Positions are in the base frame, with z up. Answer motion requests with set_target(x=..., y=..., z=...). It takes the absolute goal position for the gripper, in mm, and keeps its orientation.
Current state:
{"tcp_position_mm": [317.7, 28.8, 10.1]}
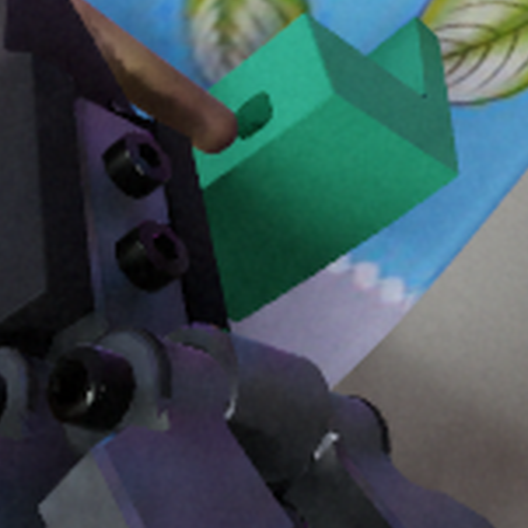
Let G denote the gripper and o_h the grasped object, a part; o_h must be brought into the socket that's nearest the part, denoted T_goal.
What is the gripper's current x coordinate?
317.7
